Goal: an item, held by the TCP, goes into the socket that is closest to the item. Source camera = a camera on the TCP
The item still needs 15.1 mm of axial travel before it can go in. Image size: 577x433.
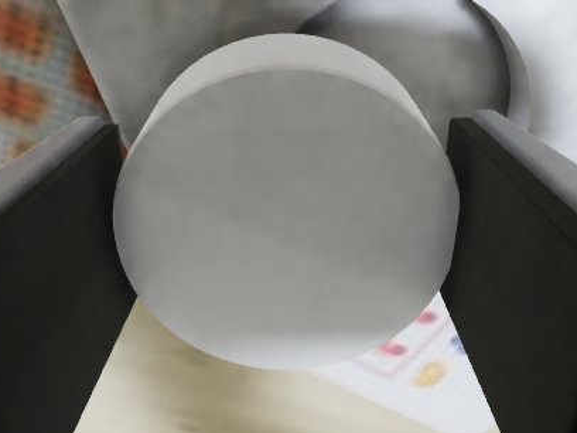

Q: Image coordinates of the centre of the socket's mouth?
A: x=390, y=135
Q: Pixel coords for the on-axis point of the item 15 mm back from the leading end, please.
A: x=287, y=229
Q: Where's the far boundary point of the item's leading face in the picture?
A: x=318, y=302
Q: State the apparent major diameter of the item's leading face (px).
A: 294 px
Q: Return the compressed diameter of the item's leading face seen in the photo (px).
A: 270 px
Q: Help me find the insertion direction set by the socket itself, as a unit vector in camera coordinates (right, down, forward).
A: [-0.02, -0.57, 0.82]
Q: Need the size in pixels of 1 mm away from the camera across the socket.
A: 4.7
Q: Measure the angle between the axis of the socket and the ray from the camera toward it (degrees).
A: 24 deg
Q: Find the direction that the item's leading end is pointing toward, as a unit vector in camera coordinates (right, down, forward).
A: [-0.02, -0.55, 0.83]
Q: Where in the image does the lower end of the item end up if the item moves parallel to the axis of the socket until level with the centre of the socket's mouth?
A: x=286, y=154
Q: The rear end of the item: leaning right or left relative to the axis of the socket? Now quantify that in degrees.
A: 0 deg
